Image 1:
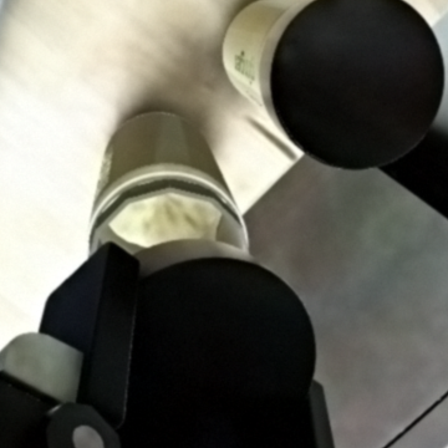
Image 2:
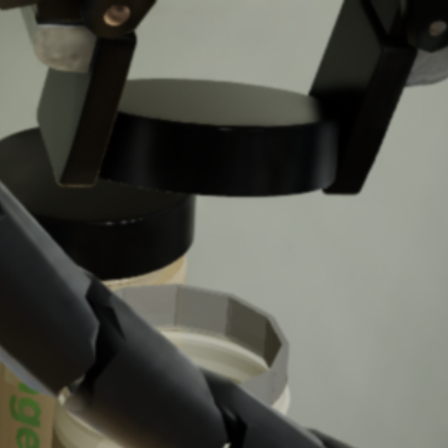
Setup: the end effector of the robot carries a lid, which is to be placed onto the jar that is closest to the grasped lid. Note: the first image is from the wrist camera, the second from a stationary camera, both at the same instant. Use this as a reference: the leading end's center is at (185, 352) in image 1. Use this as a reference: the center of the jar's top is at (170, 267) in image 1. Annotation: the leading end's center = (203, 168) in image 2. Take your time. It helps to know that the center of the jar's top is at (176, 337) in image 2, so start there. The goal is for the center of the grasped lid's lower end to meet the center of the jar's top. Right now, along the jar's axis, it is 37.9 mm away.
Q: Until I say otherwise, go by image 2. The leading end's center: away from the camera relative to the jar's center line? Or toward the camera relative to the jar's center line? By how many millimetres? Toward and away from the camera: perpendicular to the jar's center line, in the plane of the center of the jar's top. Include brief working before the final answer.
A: Image 2: leading end at (203, 168), jar at (176, 337)
Image 1: leading end at (185, 352), jar at (170, 267)
Let g be the gap along the axis, d the offset away from image 2's camera, and s the offset to the right in image 2
s ≈ 2.9 mm
In image 2 it looks 32.6 mm out along the axis: 0.87 g + 0.5 d = 32.6
In image 1 it looks 0.6 mm across the axis (right is positive): 0.93 d + 0.36 s = 0.6
Solving: g = 37.7 mm, d = -0.5 mm
=> Toward, 0.5 mm
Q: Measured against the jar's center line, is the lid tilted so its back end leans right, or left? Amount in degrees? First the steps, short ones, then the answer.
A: Leading end at (203, 168)
10 mm back along its center line: (207, 117)
If it were straight, that would be at (207, 121)
The difference has a component of 0.2 px right
At about 5.25 px/mm, that's 0.2 / 5.25 = 0.0 mm
Its back end leans asin(0.0 / 10) = 0° that way
=> 0 degrees
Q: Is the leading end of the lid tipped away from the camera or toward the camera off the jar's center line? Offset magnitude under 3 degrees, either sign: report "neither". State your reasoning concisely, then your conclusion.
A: Leading end at (203, 168)
10 mm back along its center line: (207, 117)
If it were straight, that would be at (207, 121)
The difference has a component of 5.9 px away from the camera
At about 2.27 px/mm, that's 5.9 / 2.27 = 2.6 mm
Its back end leans asin(2.6 / 10) = 15° that way, so its leading end points toward the camera
=> Toward
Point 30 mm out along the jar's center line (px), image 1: (178, 323)
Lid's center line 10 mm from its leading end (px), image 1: (201, 373)
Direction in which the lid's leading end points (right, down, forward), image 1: [-0.41, -0.26, 0.88]
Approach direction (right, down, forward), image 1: [-0.18, -0.39, 0.91]
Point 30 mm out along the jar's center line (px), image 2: (186, 203)
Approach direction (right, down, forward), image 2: [-0.04, 0.88, 0.48]
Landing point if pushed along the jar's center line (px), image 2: (191, 340)
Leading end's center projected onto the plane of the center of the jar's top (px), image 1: (173, 276)
